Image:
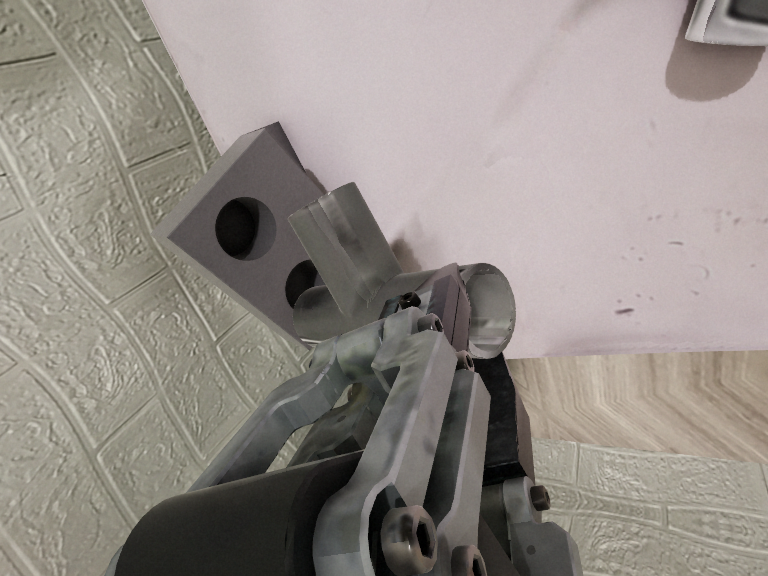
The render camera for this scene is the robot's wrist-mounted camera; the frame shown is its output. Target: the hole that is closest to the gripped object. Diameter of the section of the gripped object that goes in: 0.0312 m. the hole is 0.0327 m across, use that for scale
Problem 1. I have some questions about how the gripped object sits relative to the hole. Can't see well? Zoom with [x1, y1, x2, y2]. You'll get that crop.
[170, 180, 420, 430]
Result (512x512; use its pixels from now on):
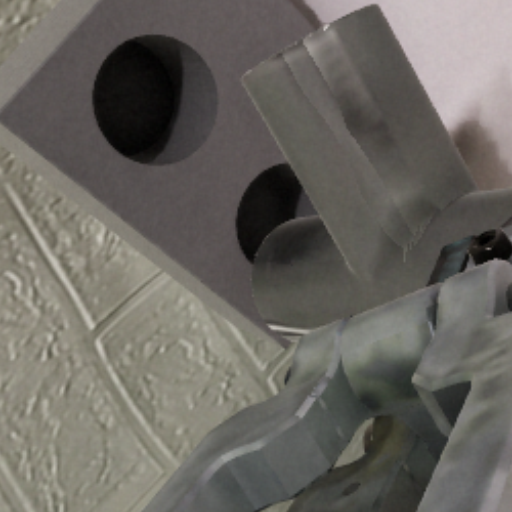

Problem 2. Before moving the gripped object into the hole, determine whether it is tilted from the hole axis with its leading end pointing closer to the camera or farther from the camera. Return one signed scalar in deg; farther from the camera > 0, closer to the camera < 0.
4

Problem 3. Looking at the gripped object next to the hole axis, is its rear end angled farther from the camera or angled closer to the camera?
closer

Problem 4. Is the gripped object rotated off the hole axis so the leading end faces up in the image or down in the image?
down

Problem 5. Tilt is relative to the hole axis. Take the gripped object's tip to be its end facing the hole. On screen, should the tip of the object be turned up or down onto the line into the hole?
up

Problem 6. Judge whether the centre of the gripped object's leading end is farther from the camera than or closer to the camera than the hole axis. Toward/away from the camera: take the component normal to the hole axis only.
closer

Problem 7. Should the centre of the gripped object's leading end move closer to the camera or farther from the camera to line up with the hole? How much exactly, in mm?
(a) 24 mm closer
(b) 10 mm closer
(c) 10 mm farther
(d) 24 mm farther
c

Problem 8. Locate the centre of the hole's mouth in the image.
(288, 220)

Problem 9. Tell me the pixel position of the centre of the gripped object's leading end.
(307, 279)

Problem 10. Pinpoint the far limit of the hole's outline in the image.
(334, 234)

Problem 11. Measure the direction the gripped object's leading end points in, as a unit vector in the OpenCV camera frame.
[-0.62, 0.07, 0.78]

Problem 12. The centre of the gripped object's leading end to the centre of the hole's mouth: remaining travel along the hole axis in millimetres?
32 mm

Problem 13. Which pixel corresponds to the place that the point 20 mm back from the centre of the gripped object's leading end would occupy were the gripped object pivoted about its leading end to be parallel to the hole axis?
(352, 295)

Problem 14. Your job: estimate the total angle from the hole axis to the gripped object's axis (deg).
12
